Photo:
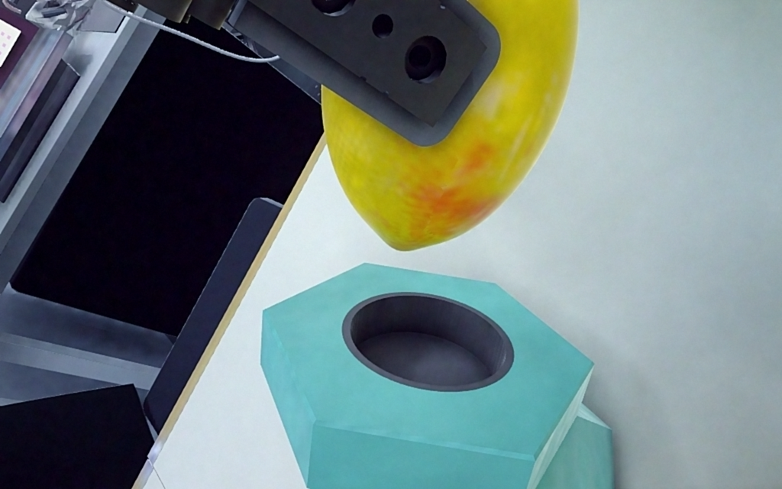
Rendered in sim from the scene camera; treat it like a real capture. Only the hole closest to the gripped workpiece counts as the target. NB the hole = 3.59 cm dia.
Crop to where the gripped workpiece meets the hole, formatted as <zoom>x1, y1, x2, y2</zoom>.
<zoom>240, 70, 640, 470</zoom>
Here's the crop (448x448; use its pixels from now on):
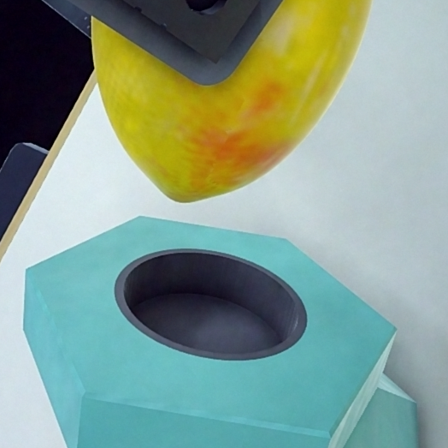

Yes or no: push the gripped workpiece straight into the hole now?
No. Tilt the gripped workpiece's rear end 6° to the left, pivoting on its leading end. Move the gripped workpiece 9.9 mm to the right and 11.4 mm toward the viewer. Then slide it straight in.

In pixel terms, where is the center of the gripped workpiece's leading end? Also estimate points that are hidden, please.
(178, 200)

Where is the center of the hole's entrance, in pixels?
(210, 296)

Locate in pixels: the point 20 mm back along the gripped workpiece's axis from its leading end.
(201, 111)

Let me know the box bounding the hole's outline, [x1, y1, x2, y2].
[123, 252, 297, 353]

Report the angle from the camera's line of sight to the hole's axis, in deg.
58°

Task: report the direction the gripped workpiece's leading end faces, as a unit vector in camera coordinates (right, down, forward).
[-0.23, 0.89, 0.39]

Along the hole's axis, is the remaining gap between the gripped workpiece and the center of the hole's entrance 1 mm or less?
no

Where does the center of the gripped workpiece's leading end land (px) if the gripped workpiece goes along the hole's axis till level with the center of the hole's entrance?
(169, 260)

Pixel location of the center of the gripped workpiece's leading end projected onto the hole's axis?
(222, 232)

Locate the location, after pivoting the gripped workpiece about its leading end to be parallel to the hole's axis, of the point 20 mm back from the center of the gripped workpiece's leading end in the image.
(192, 109)
